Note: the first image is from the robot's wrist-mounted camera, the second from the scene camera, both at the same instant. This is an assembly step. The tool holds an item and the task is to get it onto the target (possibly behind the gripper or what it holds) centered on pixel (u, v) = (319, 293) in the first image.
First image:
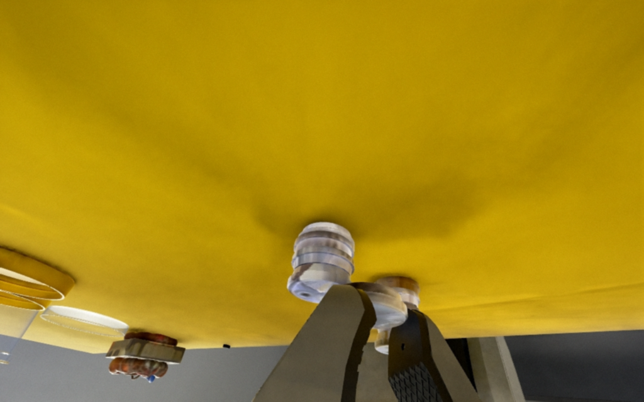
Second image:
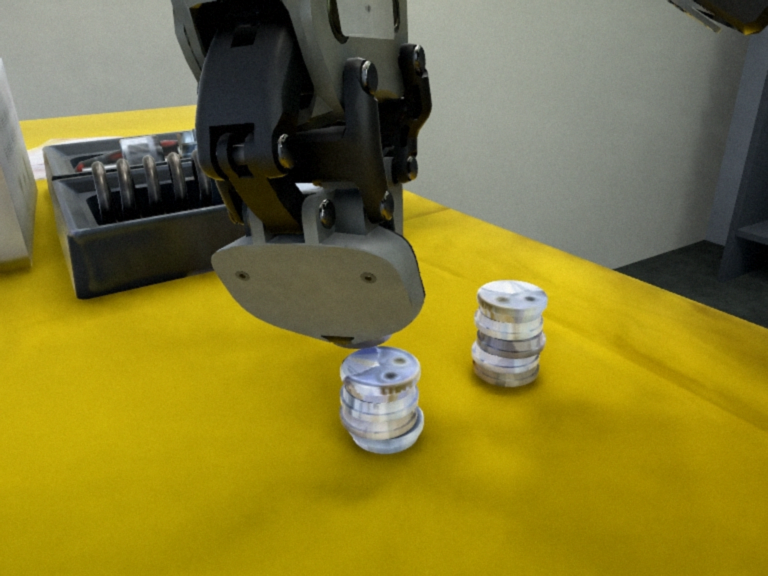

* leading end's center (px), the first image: [366, 297]
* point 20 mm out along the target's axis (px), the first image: [312, 353]
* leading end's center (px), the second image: [360, 331]
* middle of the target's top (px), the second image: [380, 364]
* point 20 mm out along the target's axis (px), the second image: [378, 309]
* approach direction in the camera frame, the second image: [0.02, 0.91, 0.42]
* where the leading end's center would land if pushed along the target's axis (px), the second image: [360, 338]
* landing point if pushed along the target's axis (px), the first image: [366, 289]

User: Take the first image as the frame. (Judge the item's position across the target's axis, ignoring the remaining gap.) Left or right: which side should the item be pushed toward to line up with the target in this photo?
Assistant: left

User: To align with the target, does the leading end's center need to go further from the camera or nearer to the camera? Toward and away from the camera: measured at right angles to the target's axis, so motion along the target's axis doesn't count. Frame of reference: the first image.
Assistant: further
